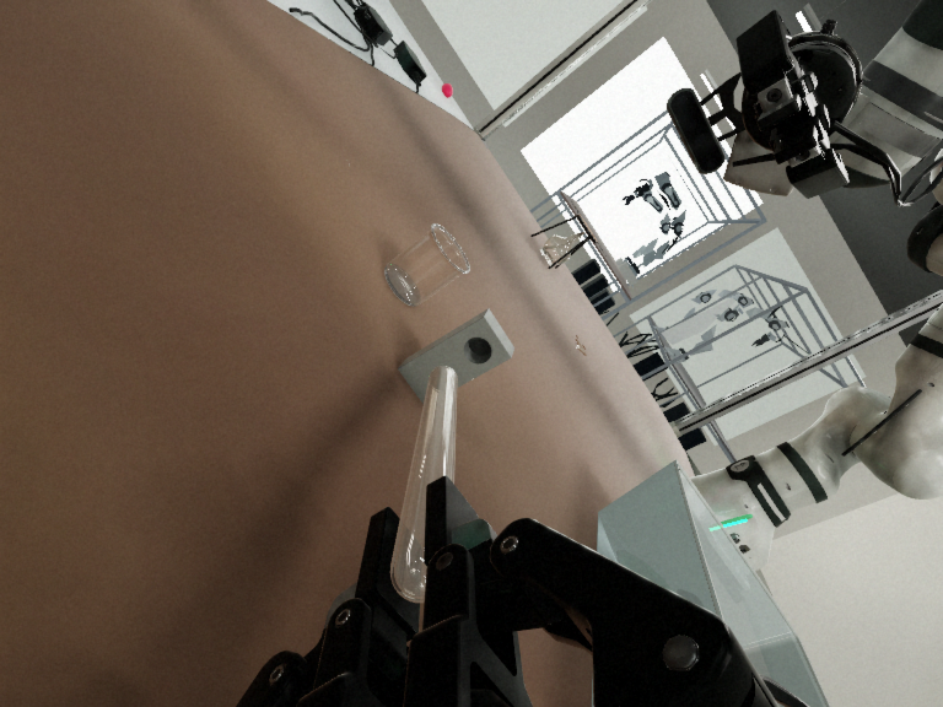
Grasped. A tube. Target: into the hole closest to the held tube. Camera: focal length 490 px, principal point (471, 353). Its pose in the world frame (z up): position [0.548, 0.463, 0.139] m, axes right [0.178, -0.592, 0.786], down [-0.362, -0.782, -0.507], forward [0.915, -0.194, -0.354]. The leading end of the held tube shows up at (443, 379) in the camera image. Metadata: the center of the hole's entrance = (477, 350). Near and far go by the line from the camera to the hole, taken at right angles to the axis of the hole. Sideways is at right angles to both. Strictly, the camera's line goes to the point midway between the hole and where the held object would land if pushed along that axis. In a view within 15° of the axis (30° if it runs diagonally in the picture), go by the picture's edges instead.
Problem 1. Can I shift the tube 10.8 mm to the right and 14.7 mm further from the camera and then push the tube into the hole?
Not yet. That move goes the wrong way. Tilt the tube's back end 8 degrees to the left and 10 degrees further from the camera, pivoting on its leading end. Move the tube 10.8 mm to the right and 14.7 mm nearer to the camera. Then slide it straight in.
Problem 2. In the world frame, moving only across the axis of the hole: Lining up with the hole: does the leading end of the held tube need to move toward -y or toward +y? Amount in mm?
-y, 3.2 mm
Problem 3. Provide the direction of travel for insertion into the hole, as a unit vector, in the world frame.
[1.00, -0.01, 0.00]
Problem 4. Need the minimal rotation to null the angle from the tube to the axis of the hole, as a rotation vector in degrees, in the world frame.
[0, -12, -3]
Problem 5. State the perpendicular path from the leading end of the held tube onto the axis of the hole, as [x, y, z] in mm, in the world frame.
[0.0, -3.2, 17.9]
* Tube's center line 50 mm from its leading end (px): (439, 409)
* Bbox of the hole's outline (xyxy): [463, 337, 491, 363]
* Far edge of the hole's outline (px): (471, 362)
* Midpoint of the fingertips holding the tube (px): (426, 513)
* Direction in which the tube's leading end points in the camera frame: [-0.02, -0.28, 0.96]
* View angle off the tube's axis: 19 degrees
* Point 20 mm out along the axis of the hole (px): (472, 361)
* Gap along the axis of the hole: 32.2 mm
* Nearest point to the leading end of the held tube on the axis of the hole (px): (468, 368)
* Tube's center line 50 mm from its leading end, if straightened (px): (420, 416)
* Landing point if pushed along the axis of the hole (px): (454, 360)
